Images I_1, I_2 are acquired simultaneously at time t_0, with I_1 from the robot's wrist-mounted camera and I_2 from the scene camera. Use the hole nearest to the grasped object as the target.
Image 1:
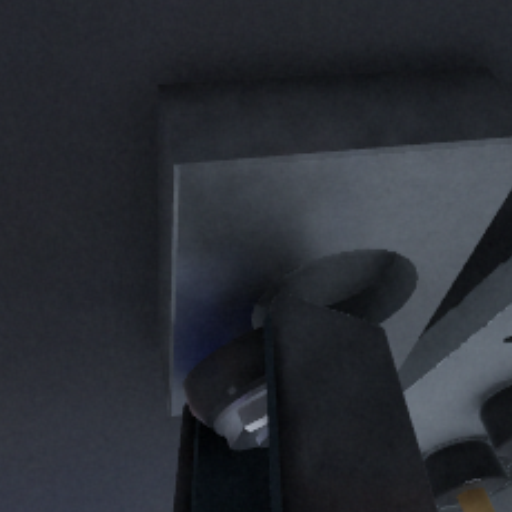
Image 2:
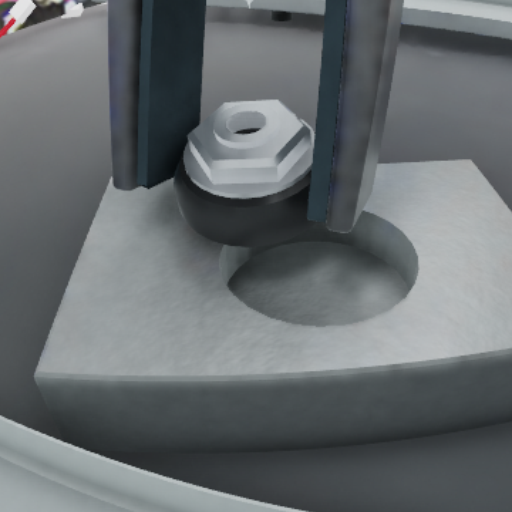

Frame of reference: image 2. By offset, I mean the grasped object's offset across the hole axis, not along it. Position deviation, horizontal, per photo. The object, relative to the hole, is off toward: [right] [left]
Left
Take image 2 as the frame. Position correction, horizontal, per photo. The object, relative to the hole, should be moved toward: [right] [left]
Right
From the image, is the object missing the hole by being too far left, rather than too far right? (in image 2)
Yes
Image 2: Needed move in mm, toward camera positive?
15.6 mm
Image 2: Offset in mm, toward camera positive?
-15.6 mm
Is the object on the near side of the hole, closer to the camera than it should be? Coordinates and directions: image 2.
No
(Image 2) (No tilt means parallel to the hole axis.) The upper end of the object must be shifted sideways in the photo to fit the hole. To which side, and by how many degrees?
Right, 3.7°
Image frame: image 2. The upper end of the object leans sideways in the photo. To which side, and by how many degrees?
Left, 3.7°
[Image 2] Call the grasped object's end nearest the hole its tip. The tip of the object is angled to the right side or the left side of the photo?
It is angled to the right side.
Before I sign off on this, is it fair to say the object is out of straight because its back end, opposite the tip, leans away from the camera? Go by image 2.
No
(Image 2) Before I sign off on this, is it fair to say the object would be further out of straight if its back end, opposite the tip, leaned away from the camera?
No
